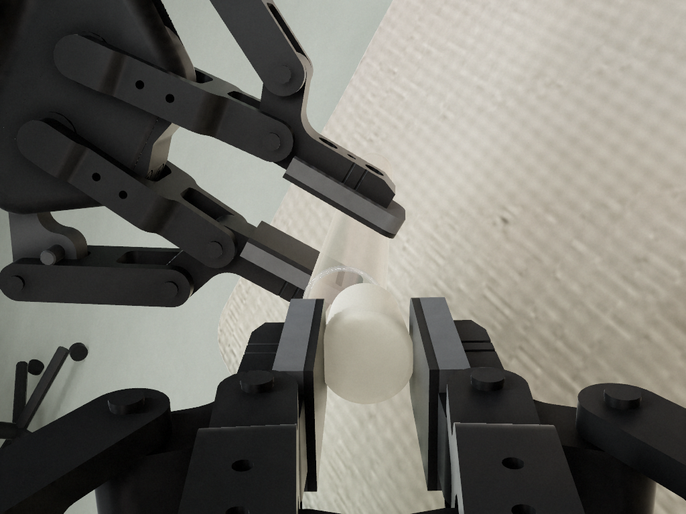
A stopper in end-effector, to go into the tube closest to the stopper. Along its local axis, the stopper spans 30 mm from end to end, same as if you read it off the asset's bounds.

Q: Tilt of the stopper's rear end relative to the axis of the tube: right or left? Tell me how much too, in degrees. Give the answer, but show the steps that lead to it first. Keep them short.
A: Leading end at (364, 315)
30 mm back along its center line: (366, 360)
If it were straight, that would be at (357, 367)
The difference has a component of 7.6 px right
At about 5.11 px/mm, that's 7.6 / 5.11 = 1.5 mm
Its rear end leans asin(1.5 / 30) = 3° that way, so its leading end points left
Answer: 3° right
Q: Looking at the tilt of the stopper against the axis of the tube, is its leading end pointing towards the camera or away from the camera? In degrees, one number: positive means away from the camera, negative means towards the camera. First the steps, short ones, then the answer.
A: If it were straight, the stopper would be seen about 20° from end-on
It's seen about 17° from end-on
Its rear end leans 20 - 17 = 3° towards the camera, so its leading end points away from the camera
Answer: 3
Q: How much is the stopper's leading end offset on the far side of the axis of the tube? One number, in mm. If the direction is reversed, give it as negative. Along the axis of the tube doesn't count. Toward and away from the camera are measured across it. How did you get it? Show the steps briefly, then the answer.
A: Leading end at (364, 315), tube at (344, 306)
Gap along the axis ≈ 7.0 mm
Pushed straight in, it lands at (366, 305)
Its miss has a component of 4.9 px towards the camera
Scale that way ≈ 3.92 px/mm
Offset = 4.9 / 3.92 = 1.3 mm
Answer: -1.3
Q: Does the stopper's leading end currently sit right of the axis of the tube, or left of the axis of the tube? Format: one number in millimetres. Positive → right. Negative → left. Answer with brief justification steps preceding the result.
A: Leading end at (364, 315), tube at (344, 306)
Gap along the axis ≈ 7.0 mm
Pushed straight in, it lands at (366, 305)
Its miss has a component of 21.6 px right
Scale that way ≈ 4.15 px/mm
Offset = 21.6 / 4.15 = 5.2 mm
Answer: 5.2
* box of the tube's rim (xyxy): [307, 272, 380, 341]
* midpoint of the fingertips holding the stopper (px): (368, 356)
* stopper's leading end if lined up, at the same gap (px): (341, 316)
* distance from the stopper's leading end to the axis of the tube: 5.3 mm
